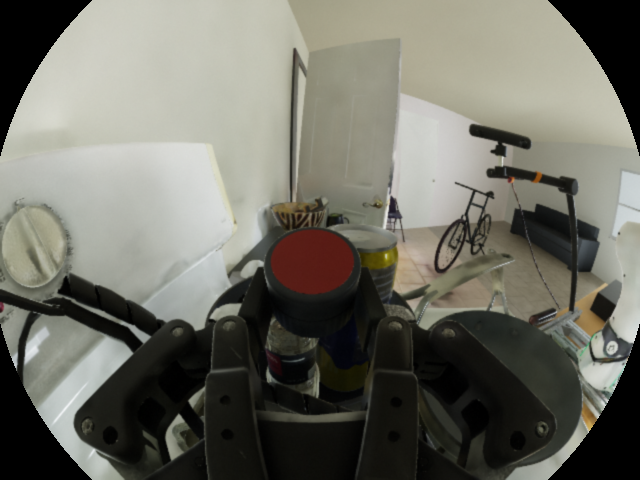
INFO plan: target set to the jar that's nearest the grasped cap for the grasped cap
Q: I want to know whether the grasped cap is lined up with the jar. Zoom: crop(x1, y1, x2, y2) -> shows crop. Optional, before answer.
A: crop(200, 180, 470, 450)
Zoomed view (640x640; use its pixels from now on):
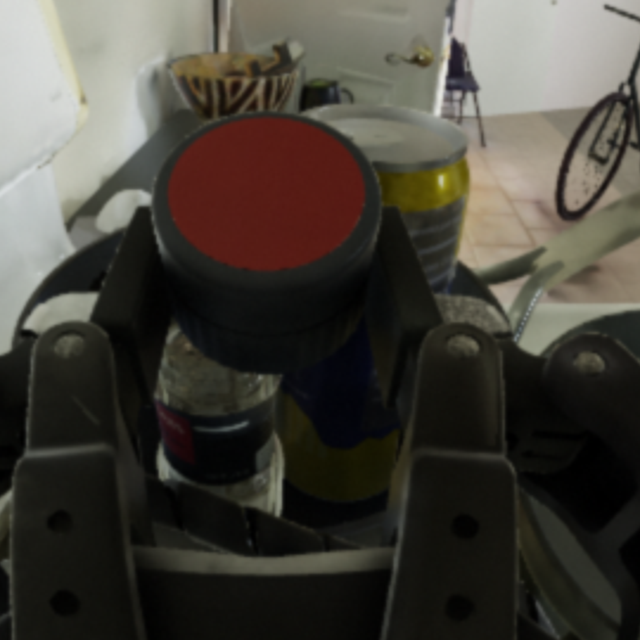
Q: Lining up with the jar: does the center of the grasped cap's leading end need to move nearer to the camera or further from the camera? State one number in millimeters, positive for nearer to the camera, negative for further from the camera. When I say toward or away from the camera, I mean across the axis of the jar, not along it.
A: -18.1
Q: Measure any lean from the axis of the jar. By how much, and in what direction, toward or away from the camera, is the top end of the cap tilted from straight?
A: 25° toward the camera
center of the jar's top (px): x=210, y=325
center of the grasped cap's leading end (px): x=267, y=282
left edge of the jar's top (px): x=150, y=325
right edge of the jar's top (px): x=270, y=324
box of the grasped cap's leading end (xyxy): [169, 204, 366, 375]
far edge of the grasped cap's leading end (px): x=260, y=204
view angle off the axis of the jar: 51°
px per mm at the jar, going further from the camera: 2.3
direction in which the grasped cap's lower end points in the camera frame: [-0.02, 0.70, 0.72]
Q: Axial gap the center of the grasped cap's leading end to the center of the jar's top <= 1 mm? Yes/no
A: no
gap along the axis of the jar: 27.0 mm
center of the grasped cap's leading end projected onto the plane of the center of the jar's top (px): x=266, y=369
